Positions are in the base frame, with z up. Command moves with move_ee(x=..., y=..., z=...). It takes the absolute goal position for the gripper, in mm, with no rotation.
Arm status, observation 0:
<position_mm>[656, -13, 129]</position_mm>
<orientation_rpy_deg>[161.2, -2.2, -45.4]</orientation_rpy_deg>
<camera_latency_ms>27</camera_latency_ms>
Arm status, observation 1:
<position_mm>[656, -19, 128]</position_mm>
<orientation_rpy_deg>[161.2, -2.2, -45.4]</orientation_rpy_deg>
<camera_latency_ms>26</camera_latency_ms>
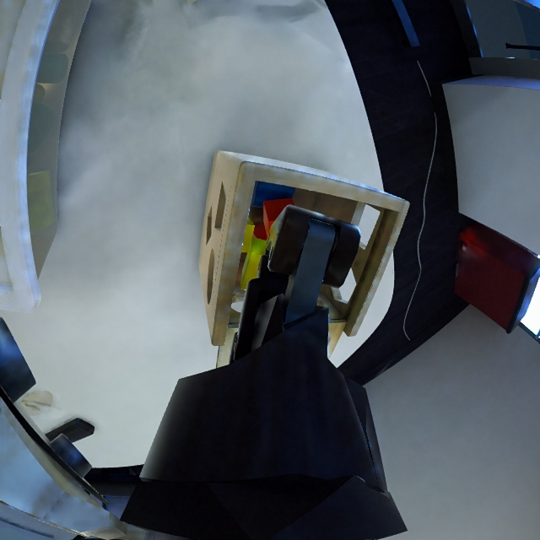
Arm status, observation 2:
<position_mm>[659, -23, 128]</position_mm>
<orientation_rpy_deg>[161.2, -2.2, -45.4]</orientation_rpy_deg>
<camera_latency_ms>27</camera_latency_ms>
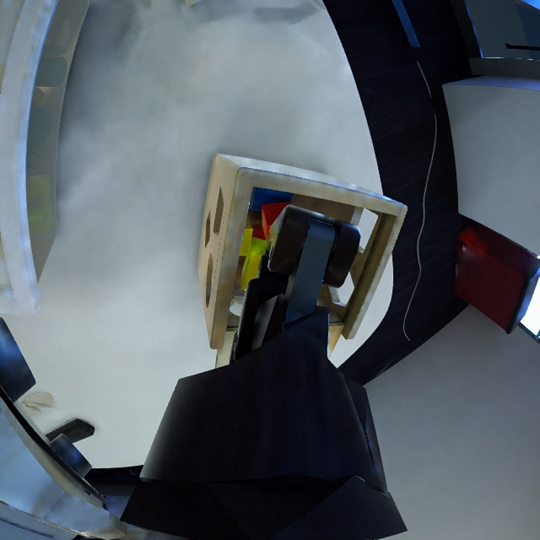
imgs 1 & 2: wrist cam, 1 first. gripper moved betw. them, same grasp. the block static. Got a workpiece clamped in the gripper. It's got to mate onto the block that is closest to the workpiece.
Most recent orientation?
[161.2, -2.2, -45.4]

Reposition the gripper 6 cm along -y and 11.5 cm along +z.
move_ee(x=659, y=-83, z=243)
